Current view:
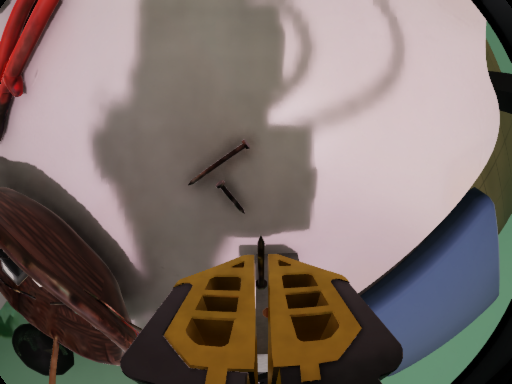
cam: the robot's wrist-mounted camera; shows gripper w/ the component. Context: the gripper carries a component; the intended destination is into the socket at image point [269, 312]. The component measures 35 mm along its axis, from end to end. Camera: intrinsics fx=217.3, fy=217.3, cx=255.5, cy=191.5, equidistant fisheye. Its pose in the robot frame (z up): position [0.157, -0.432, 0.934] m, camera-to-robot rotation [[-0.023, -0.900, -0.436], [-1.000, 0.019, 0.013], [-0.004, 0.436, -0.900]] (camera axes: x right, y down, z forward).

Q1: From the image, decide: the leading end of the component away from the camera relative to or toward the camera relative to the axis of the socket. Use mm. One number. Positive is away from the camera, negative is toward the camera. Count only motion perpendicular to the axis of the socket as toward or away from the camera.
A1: 3.4

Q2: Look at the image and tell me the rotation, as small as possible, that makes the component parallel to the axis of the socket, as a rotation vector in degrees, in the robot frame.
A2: [0, 7, 0]

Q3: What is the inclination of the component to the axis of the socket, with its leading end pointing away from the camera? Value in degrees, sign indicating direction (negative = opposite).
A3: 7

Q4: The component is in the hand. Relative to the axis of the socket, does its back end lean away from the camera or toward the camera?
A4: toward

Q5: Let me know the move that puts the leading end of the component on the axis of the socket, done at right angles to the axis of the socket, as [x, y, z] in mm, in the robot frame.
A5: [0.0, -4.1, 3.6]

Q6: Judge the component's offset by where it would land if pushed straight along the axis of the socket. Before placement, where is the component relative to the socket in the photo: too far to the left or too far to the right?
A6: It's too far to the left.

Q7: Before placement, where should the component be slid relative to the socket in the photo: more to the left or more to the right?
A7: It should be slid more to the right.

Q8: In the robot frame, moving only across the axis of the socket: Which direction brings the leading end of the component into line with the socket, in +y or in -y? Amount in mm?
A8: 4.1 mm -y

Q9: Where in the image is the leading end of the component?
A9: (261, 284)

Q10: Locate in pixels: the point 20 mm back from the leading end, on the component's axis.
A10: (261, 260)

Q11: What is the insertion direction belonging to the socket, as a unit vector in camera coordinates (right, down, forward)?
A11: [0.02, 0.90, 0.44]

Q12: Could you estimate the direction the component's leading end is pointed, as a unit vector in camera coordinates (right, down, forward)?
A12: [0.02, 0.84, 0.54]

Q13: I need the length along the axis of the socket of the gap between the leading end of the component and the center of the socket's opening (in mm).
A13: 20.9

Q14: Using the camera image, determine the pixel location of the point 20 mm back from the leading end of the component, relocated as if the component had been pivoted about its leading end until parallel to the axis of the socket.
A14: (260, 255)

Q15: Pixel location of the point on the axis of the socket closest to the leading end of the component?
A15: (269, 290)

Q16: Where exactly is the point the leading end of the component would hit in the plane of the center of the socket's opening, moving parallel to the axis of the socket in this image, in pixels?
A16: (261, 307)

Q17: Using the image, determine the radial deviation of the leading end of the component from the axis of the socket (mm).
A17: 5.4
